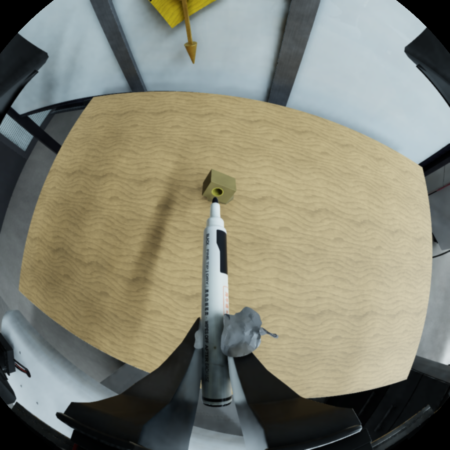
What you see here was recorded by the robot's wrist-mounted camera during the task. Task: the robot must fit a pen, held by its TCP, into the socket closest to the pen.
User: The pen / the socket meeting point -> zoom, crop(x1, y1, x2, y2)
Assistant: crop(150, 150, 250, 250)
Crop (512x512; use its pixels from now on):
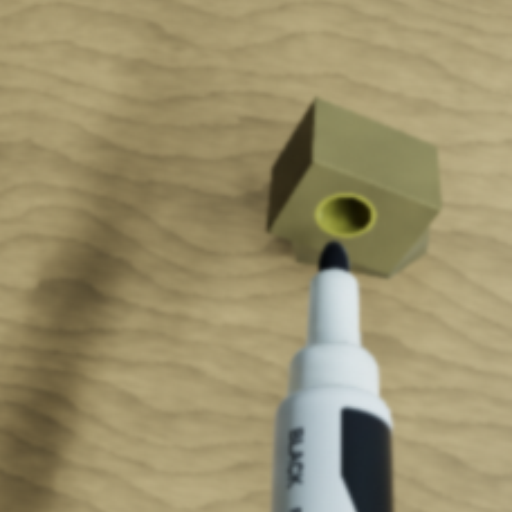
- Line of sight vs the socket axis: 44°
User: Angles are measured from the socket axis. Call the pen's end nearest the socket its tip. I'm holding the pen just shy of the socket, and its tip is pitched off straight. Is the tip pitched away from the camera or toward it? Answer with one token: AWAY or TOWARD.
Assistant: TOWARD
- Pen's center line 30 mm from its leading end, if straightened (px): (330, 420)
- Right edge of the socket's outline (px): (371, 216)
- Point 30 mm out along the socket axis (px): (344, 382)
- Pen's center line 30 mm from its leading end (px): (332, 430)
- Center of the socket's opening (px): (345, 215)
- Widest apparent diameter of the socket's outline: 52 px
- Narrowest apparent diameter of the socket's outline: 37 px
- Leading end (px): (334, 243)
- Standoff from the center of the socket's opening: 5.9 mm
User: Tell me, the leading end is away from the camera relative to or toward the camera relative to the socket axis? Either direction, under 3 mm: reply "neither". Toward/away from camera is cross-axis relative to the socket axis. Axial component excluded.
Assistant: neither
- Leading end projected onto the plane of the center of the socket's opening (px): (334, 214)
